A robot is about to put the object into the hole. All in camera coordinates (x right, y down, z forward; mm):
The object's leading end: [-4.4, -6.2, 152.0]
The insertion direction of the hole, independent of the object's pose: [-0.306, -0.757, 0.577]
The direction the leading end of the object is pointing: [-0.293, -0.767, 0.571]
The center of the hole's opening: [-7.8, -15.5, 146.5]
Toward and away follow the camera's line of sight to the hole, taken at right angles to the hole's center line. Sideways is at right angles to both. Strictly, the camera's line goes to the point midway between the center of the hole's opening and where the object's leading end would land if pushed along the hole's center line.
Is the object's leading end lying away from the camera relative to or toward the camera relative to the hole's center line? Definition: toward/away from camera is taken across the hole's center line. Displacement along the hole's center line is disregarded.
away

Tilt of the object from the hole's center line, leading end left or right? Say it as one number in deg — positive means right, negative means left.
+0.9

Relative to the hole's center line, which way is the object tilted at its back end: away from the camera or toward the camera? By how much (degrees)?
away, 0.4°
